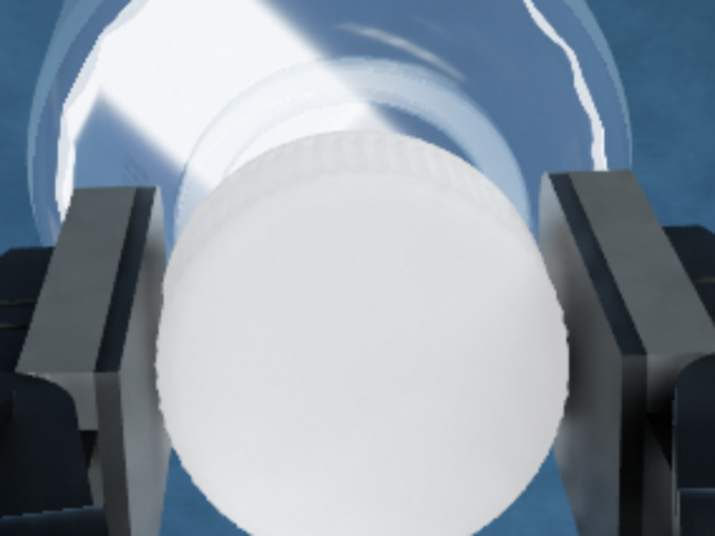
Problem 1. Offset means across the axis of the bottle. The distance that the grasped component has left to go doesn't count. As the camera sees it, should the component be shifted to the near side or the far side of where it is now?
the near side
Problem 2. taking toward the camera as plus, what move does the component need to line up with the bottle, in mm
+2.0 mm
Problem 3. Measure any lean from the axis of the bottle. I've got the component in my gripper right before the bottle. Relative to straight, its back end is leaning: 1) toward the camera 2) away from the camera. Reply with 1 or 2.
1
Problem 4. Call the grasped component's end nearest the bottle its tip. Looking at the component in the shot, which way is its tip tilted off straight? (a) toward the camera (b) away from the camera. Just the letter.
b
